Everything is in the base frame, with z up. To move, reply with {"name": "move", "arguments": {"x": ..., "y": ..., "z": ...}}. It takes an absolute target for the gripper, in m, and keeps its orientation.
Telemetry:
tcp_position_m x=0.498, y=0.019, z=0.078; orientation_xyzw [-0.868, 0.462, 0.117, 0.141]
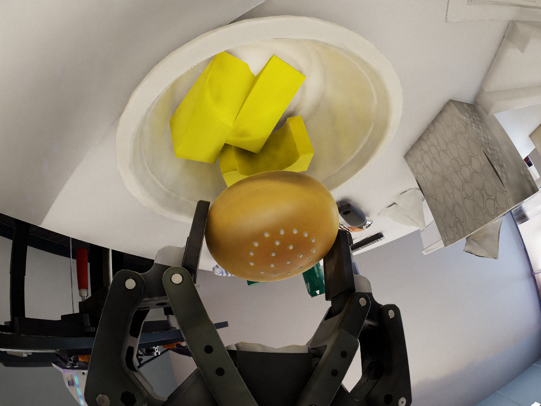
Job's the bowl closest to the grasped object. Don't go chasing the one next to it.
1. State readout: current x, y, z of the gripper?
x=0.498, y=0.019, z=0.078
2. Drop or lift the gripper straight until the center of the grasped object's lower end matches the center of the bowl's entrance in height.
{"name": "move", "arguments": {"x": 0.498, "y": 0.019, "z": 0.051}}
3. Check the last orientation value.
[-0.868, 0.462, 0.117, 0.141]
